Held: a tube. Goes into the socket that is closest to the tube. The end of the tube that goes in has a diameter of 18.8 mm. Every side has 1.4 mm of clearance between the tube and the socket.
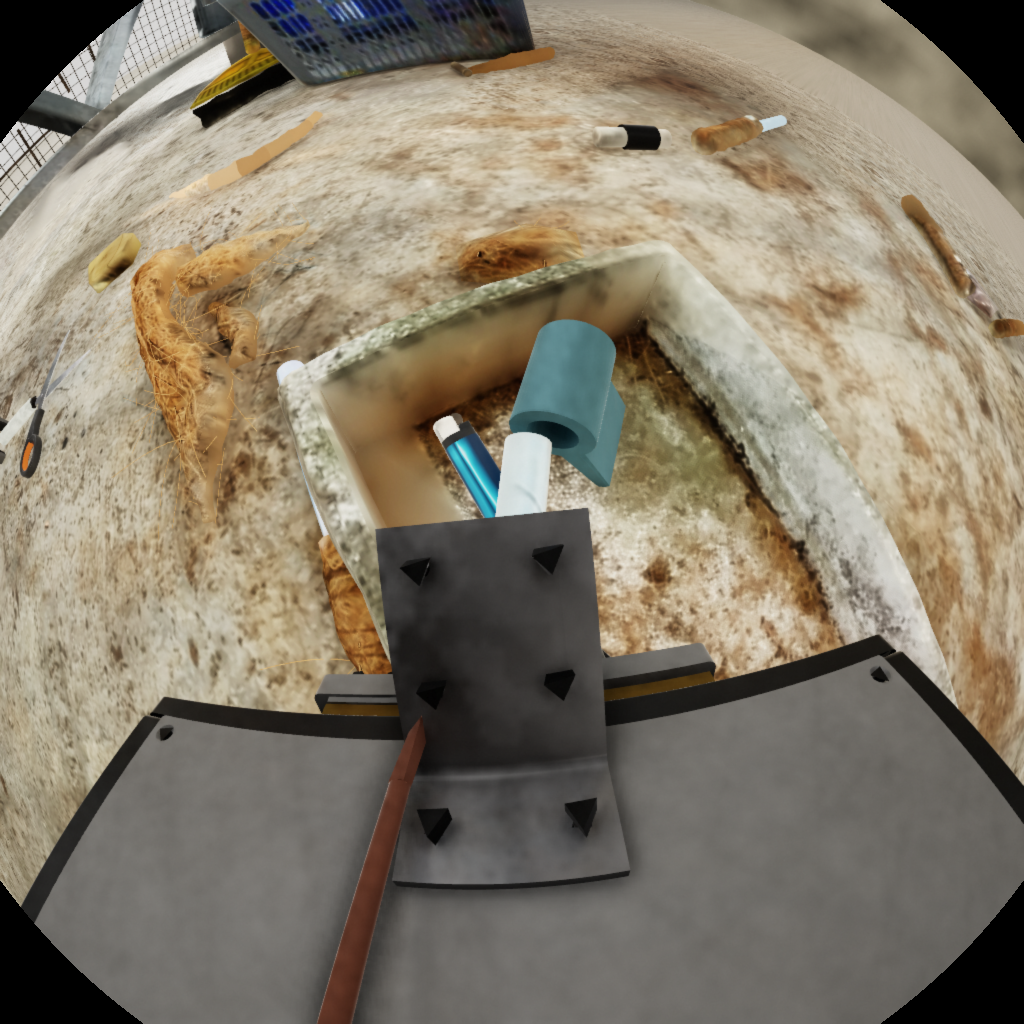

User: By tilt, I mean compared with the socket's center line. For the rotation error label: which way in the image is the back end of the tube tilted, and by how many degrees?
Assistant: Right, 9.6°

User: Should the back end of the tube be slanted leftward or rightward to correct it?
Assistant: It should be slanted leftward.

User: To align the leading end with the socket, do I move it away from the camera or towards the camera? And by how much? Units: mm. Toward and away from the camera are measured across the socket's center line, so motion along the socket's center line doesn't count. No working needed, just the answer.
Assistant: Towards, 3.8 mm

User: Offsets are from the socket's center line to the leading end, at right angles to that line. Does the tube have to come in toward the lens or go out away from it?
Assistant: in

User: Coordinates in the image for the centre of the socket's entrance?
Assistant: x=552, y=435

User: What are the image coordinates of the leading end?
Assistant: x=528, y=442

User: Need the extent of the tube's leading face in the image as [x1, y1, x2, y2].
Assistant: [505, 431, 551, 451]

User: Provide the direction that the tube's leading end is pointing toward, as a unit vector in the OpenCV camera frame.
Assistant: [0.11, -0.96, 0.26]

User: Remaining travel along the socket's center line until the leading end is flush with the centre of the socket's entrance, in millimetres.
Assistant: 4.0 mm

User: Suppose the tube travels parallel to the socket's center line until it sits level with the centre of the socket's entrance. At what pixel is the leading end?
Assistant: x=531, y=433

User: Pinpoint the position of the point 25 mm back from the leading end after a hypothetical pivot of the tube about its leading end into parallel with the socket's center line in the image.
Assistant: x=511, y=499
